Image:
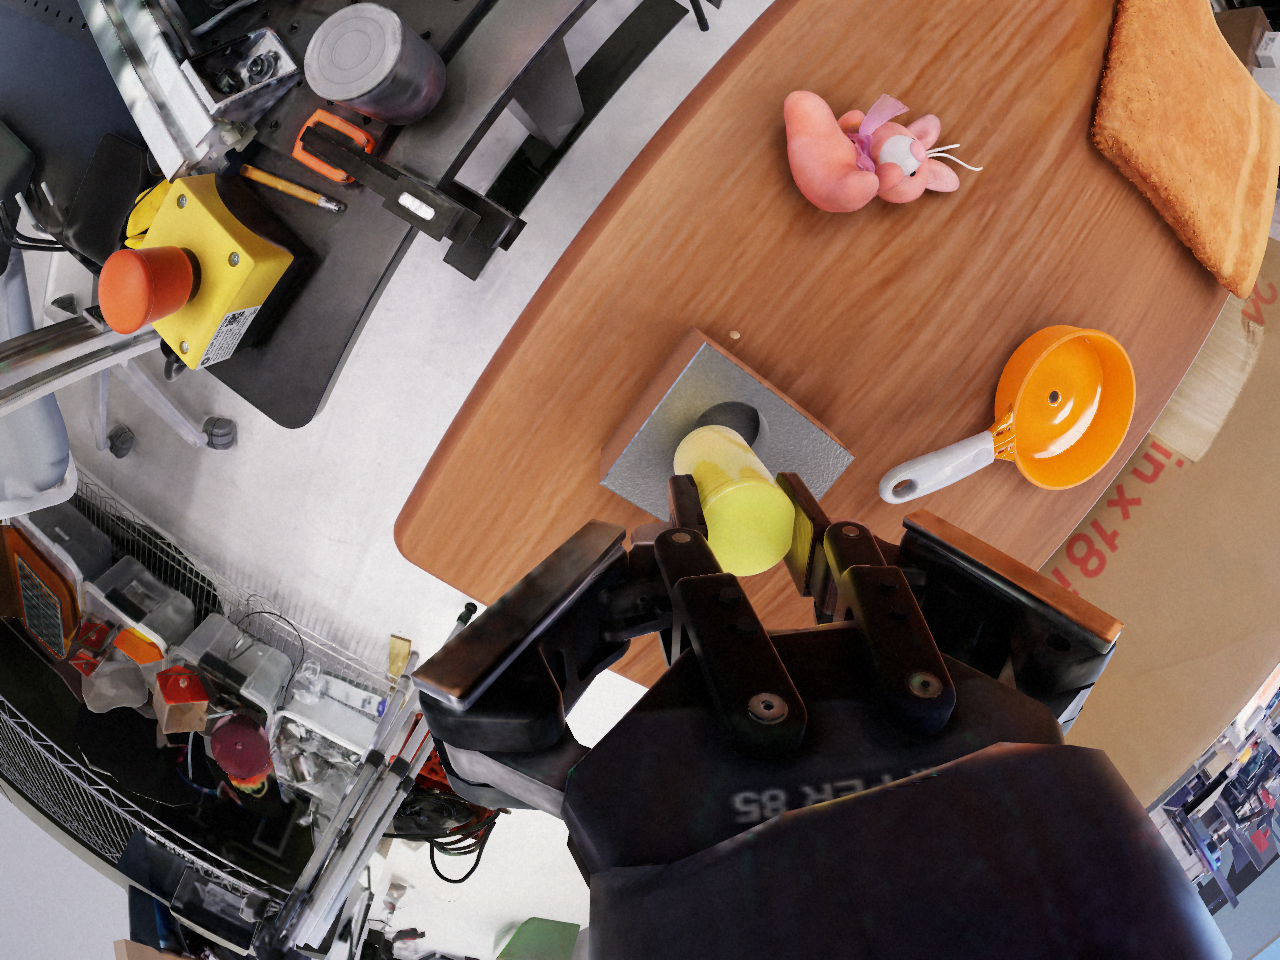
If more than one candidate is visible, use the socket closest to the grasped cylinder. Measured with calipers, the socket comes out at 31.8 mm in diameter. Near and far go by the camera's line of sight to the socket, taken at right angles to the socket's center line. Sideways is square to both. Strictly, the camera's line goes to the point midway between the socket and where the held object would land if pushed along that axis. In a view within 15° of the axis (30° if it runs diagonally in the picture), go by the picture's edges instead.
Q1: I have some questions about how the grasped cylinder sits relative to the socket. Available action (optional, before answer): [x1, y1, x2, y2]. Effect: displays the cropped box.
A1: [570, 340, 850, 620]
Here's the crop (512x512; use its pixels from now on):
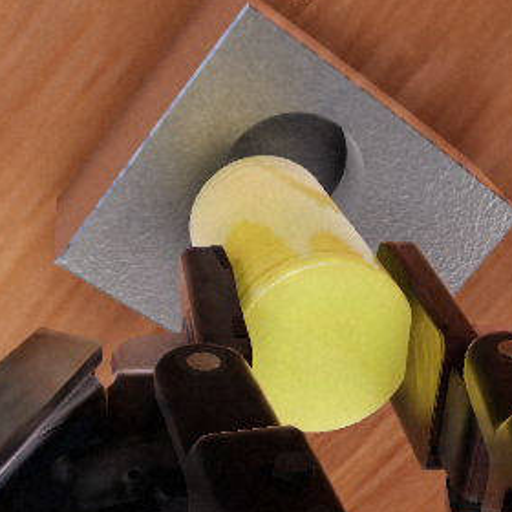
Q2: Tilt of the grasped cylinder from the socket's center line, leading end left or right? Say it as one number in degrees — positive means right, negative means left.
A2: -2
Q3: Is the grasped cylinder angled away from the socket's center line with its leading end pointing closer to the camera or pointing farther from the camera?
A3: farther
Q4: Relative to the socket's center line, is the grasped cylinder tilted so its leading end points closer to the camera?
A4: no
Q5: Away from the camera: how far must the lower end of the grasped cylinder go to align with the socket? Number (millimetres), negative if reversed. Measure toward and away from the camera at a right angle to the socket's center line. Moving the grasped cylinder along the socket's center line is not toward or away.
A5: -1
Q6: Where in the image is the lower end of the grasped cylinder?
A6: (260, 223)
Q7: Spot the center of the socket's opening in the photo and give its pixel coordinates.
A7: (292, 184)
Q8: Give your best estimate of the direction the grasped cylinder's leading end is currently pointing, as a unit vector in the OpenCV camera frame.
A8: [-0.04, -0.35, 0.94]
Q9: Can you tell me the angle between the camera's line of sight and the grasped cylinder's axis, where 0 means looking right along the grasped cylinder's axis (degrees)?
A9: 21°
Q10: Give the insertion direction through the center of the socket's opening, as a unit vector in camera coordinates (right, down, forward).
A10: [-0.05, -0.43, 0.90]
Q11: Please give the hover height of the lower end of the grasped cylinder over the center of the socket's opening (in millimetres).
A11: 8 mm
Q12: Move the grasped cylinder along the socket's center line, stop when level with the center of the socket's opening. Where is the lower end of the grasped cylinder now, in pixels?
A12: (254, 209)
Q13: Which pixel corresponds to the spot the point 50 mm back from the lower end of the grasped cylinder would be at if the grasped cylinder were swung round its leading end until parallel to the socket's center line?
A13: (310, 347)
